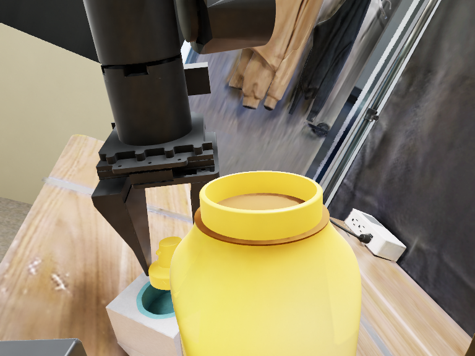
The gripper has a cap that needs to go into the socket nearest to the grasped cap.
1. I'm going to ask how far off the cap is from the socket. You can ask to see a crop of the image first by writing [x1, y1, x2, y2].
[100, 190, 240, 330]
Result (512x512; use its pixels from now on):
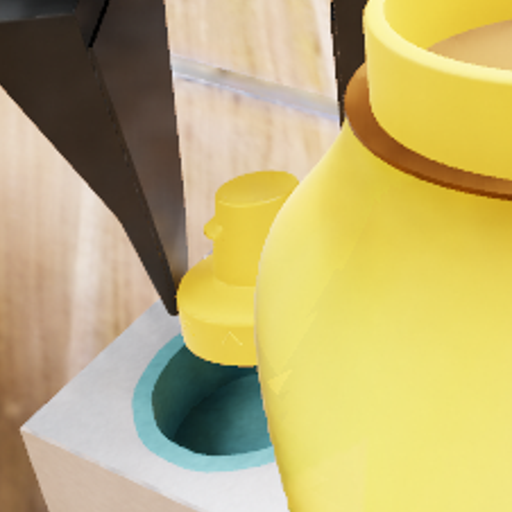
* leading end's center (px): (276, 314)
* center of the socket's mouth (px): (246, 381)
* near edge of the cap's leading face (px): (290, 360)
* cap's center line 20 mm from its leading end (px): (263, 231)
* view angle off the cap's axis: 61.7°
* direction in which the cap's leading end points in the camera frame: [0.10, 0.96, 0.25]
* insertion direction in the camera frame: [0.08, 0.89, 0.46]
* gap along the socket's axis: 19 mm
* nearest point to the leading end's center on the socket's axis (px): (231, 318)

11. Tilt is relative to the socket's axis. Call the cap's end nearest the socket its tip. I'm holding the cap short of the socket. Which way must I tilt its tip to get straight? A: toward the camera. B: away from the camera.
B

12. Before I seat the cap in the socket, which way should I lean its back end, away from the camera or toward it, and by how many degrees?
Toward the camera, by 12.5 degrees.

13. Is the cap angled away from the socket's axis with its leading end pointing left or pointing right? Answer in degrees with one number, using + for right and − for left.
-3.2

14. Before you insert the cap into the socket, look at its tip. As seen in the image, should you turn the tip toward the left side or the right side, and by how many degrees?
The right side, 3.2 degrees
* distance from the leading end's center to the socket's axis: 10 mm
